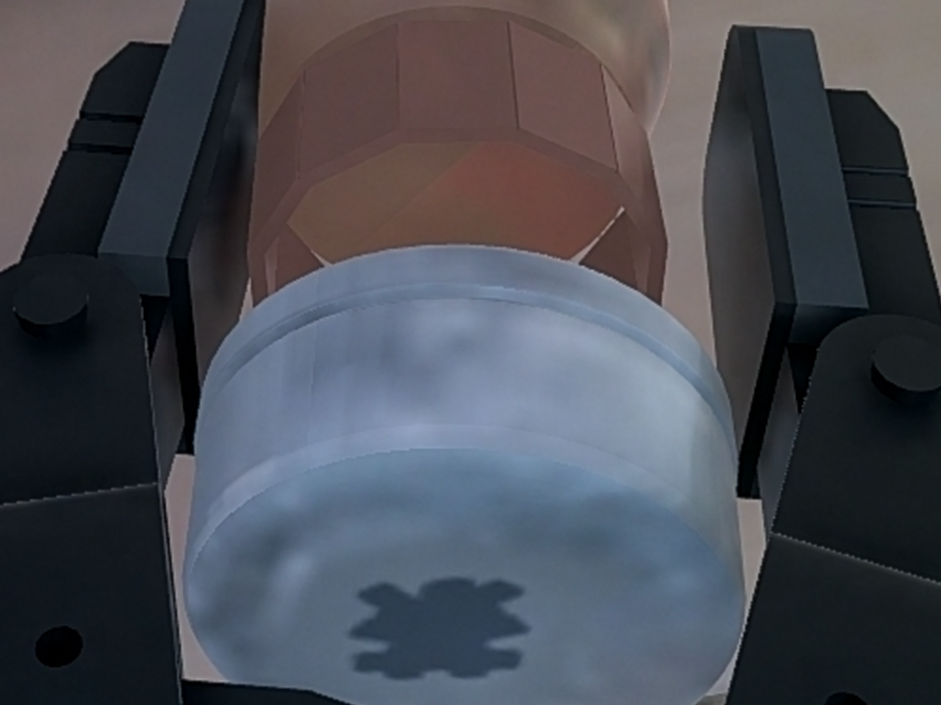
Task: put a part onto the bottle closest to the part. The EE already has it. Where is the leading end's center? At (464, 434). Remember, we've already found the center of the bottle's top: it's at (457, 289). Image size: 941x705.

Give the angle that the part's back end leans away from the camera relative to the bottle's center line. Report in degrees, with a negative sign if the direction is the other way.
0
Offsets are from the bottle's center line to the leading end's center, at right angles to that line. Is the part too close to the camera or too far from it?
Too far
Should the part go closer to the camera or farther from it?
Closer
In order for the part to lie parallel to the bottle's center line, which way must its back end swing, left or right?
Right
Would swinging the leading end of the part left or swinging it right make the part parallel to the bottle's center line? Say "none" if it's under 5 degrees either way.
none
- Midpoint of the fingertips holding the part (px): (491, 123)
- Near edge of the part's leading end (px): (458, 241)
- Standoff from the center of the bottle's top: 13.7 mm
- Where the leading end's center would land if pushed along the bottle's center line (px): (460, 308)
